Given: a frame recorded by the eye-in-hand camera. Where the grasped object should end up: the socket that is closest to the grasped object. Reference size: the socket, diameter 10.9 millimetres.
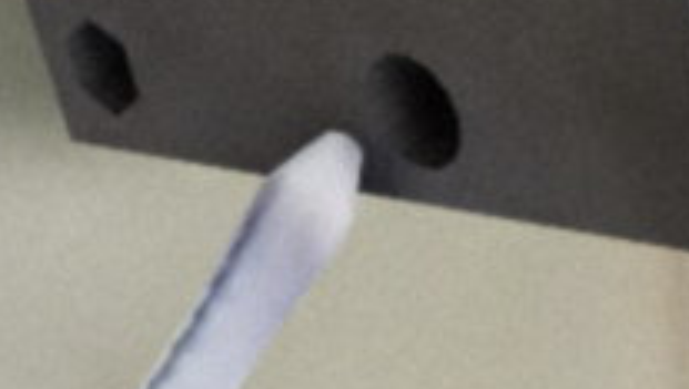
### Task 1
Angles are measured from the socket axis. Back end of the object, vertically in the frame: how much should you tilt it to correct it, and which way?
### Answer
20°, up

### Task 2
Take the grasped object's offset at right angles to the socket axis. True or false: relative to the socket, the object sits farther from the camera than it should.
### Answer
True

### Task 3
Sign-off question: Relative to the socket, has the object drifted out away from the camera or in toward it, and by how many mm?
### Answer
Out away from the camera, 10.7 mm

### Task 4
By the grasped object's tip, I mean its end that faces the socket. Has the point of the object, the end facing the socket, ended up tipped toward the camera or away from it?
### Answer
Away from it
